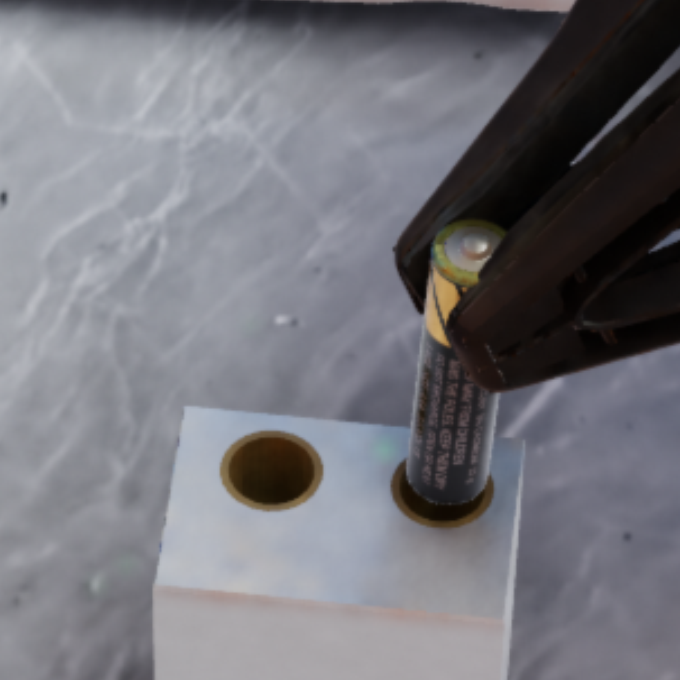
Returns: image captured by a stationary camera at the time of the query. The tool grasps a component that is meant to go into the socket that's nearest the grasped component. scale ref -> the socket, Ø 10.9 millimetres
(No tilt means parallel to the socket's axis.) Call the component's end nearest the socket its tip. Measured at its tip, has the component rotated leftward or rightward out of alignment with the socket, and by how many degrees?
Leftward, 3°

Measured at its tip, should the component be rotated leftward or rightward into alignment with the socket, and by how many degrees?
Rightward, 3°

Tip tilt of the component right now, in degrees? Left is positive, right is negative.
+3°
